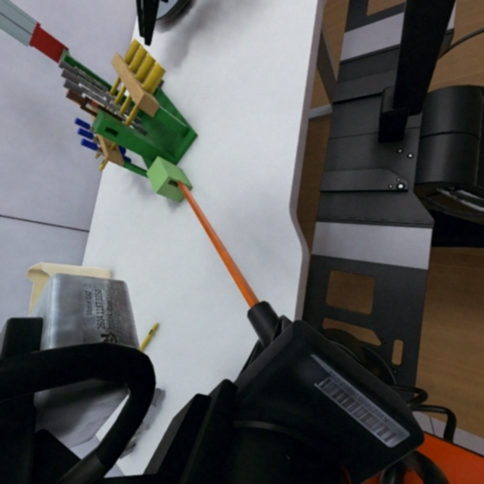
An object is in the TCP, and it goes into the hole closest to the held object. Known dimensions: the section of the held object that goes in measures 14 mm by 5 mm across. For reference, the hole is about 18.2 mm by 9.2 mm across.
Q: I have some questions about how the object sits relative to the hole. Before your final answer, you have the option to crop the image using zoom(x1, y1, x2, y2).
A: zoom(120, 140, 220, 240)
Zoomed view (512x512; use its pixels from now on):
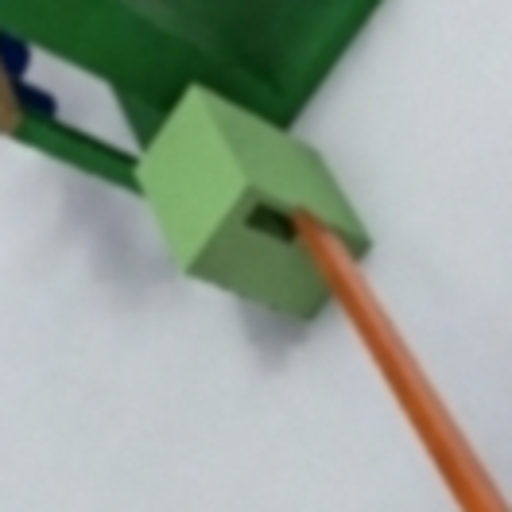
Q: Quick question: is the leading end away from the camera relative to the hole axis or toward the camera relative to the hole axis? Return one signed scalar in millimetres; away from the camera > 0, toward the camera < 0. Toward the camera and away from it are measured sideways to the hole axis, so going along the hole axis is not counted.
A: -0.7
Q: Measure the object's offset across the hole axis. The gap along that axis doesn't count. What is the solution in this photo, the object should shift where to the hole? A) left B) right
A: A
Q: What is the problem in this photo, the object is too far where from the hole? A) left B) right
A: B
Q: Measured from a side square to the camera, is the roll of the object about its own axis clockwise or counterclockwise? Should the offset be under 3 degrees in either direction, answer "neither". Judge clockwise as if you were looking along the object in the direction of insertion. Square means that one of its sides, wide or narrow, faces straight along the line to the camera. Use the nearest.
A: Counterclockwise
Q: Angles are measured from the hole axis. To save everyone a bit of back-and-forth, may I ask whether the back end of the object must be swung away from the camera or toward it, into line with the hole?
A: Away
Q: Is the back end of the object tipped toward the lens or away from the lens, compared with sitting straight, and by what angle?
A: Toward the lens, 14°
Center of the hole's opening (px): (274, 223)
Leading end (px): (304, 210)
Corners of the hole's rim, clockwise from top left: (258, 201), (305, 223), (289, 244), (241, 223)
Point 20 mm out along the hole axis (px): (295, 263)
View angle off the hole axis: 40 degrees
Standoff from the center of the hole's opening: 1.4 mm
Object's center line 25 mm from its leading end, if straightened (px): (332, 259)
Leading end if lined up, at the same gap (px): (275, 226)
